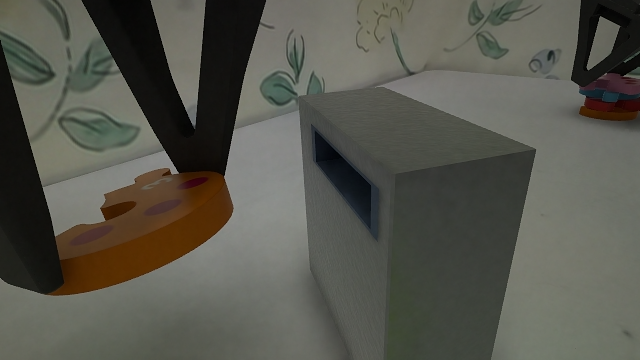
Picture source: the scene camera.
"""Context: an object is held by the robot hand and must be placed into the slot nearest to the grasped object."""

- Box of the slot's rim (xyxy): [314, 129, 371, 229]
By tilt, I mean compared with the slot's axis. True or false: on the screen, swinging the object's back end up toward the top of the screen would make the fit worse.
False
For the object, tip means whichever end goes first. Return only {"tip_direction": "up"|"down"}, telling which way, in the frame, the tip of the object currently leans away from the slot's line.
{"tip_direction": "up"}
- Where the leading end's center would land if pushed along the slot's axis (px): (338, 176)
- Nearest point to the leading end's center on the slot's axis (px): (228, 189)
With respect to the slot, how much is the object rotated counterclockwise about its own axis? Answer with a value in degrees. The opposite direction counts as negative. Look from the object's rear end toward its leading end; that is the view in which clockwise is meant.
8
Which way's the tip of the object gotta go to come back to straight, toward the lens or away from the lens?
Away
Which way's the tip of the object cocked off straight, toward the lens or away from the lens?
Toward
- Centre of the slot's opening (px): (337, 171)
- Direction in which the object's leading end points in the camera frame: [0.96, -0.26, 0.12]
